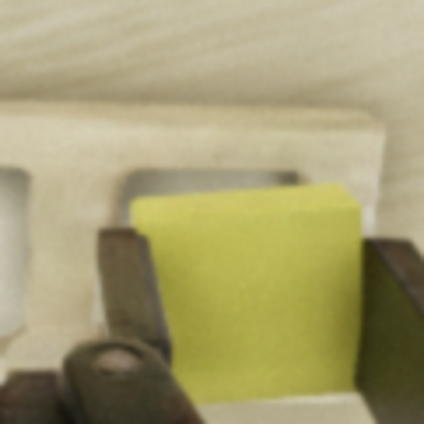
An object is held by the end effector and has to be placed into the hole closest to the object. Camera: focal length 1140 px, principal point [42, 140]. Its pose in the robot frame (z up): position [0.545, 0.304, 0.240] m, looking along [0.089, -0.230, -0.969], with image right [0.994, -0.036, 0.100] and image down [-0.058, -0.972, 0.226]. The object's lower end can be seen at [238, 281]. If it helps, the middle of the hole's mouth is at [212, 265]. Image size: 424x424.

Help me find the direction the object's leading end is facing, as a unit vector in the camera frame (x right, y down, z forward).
[-0.03, -0.25, 0.97]
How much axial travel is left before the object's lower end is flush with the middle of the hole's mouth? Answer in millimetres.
32.5 mm
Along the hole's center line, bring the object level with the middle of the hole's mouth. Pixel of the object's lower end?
[190, 218]
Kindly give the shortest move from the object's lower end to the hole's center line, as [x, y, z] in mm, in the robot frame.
[4.1, -9.1, 0.0]
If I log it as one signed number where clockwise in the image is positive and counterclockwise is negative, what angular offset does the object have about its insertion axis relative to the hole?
-7.0°
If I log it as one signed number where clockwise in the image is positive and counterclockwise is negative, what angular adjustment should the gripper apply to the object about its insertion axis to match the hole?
7.0°
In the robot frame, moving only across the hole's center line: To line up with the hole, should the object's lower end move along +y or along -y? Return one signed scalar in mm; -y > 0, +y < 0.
9.1
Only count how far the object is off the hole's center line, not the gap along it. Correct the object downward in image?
Yes
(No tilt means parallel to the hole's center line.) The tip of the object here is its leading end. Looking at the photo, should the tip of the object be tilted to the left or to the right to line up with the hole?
To the left.
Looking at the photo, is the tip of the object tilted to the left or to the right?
To the right.
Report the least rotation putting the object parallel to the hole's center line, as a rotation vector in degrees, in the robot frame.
[-1, 4, 0]
